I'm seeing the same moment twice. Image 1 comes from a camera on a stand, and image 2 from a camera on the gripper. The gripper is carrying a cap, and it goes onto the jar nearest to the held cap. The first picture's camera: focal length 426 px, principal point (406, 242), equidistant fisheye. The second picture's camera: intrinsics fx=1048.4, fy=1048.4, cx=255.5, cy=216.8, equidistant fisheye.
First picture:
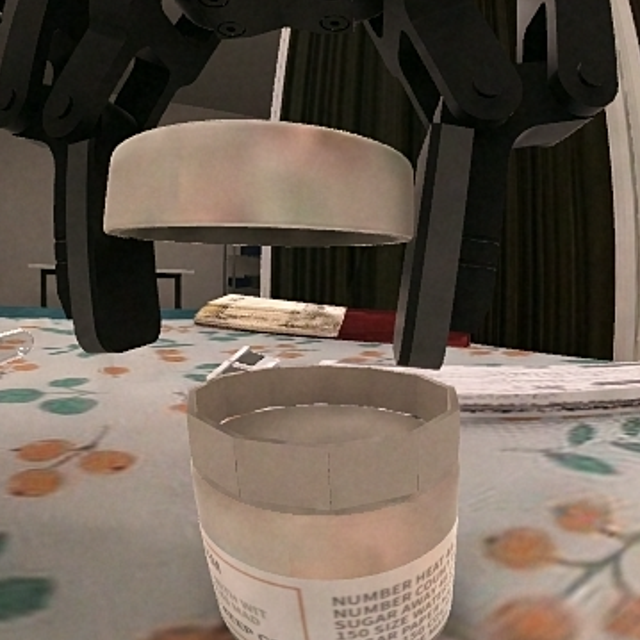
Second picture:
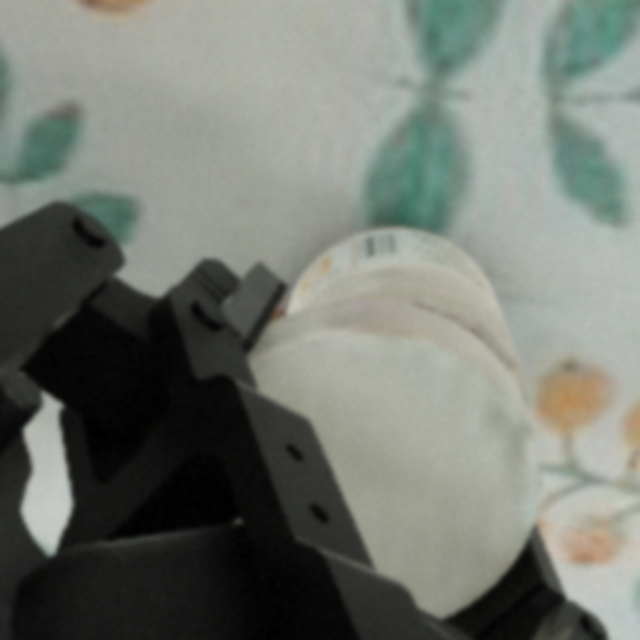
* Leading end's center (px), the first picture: (258, 239)
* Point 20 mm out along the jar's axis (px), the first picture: (321, 281)
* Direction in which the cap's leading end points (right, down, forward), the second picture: [0.09, -0.28, 0.96]

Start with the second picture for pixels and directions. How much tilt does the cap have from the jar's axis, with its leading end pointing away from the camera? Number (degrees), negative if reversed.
0
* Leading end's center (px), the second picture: (361, 458)
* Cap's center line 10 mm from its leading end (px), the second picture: (361, 490)

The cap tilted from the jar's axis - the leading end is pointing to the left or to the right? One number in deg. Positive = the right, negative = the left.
1
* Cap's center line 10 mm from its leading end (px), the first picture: (261, 183)
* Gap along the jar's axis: 27 mm

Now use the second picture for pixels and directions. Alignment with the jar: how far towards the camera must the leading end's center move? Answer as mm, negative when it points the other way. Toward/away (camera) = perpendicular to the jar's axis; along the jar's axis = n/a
-9

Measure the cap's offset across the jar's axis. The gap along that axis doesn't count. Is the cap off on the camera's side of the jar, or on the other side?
the camera's side
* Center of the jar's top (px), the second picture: (403, 424)
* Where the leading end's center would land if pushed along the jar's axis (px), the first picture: (260, 390)
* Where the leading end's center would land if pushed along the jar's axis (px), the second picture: (359, 386)

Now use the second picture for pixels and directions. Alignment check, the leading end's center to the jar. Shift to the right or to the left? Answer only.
Right

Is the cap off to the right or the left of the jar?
It's off to the left.
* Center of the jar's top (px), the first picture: (322, 393)
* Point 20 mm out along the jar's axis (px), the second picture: (409, 477)

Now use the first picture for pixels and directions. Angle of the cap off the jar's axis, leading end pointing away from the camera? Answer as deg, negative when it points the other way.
1

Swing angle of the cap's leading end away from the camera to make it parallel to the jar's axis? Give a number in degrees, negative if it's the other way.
-1
